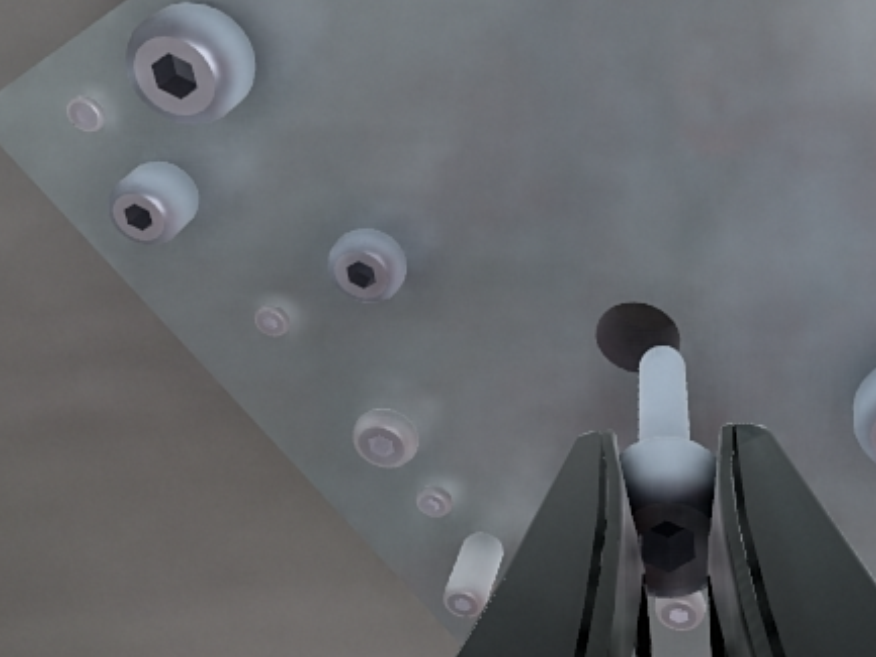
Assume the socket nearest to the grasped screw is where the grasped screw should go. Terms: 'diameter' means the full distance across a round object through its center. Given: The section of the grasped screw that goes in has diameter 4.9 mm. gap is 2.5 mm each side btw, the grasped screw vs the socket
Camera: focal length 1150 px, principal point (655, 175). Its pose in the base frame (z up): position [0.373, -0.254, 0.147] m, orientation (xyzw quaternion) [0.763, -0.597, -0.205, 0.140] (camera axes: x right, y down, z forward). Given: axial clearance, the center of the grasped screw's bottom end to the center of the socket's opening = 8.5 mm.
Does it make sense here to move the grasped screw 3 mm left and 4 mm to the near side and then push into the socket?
No. That move goes the wrong way. Tilt the grasped screw's tail end 7 degrees left and 11 degrees to the far side, pivoting on its leading end. Shift the grasped screw 3 mm left and 4 mm to the far side. Then push it straight in.
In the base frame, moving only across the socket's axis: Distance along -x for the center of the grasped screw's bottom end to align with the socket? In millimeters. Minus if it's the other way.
4
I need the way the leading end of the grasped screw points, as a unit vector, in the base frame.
[-0.18, 0.12, -0.98]
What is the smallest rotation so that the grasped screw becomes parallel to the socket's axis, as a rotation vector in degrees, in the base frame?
[-7, -10, 0]
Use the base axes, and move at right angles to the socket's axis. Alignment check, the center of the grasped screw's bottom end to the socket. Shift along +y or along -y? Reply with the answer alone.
+y
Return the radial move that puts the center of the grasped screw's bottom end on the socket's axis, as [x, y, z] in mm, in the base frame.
[-3.9, 3.3, 0.0]
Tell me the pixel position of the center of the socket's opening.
(637, 338)
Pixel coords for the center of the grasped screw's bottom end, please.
(662, 363)
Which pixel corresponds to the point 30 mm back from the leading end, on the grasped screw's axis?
(667, 536)
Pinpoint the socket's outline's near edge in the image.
(646, 303)
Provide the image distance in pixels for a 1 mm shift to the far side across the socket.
7.0
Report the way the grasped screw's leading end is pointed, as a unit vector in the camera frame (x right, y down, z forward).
[-0.01, -0.32, 0.95]
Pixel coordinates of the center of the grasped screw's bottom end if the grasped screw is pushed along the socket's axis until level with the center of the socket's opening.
(672, 318)
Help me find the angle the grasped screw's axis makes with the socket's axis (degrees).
13 degrees
